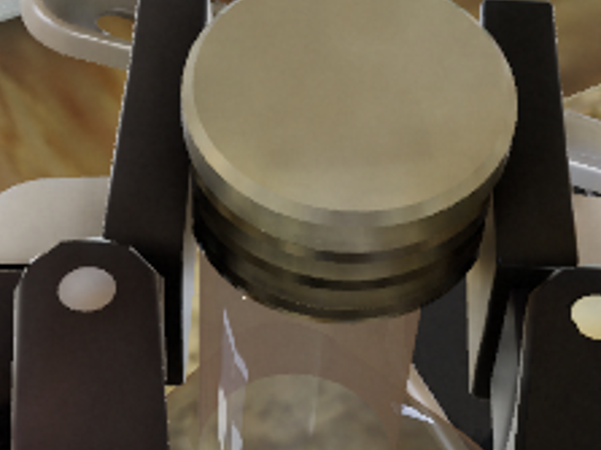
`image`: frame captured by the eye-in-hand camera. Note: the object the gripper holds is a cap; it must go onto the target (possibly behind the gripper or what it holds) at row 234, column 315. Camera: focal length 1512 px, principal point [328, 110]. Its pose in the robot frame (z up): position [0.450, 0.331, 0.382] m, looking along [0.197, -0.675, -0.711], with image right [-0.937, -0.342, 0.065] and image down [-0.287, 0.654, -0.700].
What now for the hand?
Swing the cap's rear end 5.0° away from the camera, pivoting on its bottom. Move the cap 2 mm left and 4 mm away from the camera. Then slide it straight on.

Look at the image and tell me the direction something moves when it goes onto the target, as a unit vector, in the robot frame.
[0.00, 0.00, -1.00]

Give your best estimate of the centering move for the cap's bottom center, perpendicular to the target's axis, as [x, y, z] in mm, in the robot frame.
[3.0, -3.1, 0.0]

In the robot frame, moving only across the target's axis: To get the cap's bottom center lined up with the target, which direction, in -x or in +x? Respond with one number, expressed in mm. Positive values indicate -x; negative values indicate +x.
-3

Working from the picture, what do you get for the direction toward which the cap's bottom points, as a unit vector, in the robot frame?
[0.02, -0.09, -1.00]

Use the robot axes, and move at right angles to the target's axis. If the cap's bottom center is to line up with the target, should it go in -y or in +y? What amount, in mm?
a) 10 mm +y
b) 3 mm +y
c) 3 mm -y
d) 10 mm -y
c
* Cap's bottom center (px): [339, 192]
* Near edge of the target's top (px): [306, 329]
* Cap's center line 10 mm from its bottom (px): [346, 130]
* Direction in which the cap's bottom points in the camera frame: [-0.06, 0.64, 0.77]
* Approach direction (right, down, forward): [-0.07, 0.70, 0.71]
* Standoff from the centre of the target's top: 11 mm
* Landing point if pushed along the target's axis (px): [332, 264]
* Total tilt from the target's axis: 5.0°
